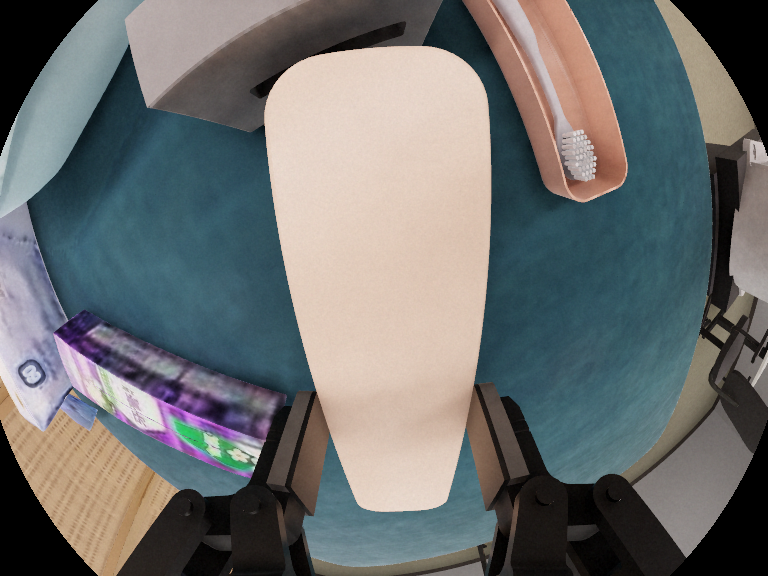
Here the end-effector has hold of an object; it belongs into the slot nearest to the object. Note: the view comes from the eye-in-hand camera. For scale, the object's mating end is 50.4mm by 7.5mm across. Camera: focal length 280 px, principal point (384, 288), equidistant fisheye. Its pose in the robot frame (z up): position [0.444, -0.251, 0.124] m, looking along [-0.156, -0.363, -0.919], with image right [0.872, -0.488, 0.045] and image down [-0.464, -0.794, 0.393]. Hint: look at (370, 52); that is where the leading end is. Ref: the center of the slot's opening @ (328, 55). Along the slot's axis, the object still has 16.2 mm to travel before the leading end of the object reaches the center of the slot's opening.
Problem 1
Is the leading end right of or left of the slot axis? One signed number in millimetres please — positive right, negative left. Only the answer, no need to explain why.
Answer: +10.4
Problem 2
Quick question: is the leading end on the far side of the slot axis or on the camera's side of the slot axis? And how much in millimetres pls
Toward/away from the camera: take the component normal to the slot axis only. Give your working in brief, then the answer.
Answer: Leading end at (370, 52), slot at (328, 55)
Gap along the axis ≈ 16.2 mm
Pushed straight in, it lands at (342, 5)
Its miss has a component of 39.3 px towards the camera
Scale that way ≈ 1.55 px/mm
Offset = 39.3 / 1.55 = 25.4 mm
Answer: 25.4 mm to the camera's side
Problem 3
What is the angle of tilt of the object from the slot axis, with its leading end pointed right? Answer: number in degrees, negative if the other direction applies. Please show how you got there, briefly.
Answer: Leading end at (370, 52)
50 mm back along its center line: (386, 256)
If it were straight, that would be at (455, 240)
The difference has a component of 70.6 px left
At about 4.1 px/mm, that's 70.6 / 4.1 = 17.2 mm
Its tail end leans asin(17.2 / 50) = 20° that way, so its leading end points right
Answer: +20
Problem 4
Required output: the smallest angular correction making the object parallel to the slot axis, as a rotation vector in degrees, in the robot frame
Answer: [-1, 0, 20]
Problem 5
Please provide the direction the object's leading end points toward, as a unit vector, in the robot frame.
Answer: [0.42, 0.91, 0.02]
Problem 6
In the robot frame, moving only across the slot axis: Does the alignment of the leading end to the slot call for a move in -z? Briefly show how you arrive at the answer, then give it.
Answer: Move right ≈ -10.4 mm, along [0.99, -0.08, 0.11]
Move away from the camera ≈ 25.3 mm, along [0.11, -0.01, -0.99]
z: -10.4 × 0.11 + 25.3 × -0.99 = -26.2 mm
Answer: Yes
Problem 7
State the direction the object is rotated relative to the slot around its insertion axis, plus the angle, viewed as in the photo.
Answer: counterclockwise, 4°
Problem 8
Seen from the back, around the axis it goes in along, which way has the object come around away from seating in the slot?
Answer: Counterclockwise
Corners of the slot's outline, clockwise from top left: (247, 91), (407, 20), (403, 35), (260, 99)
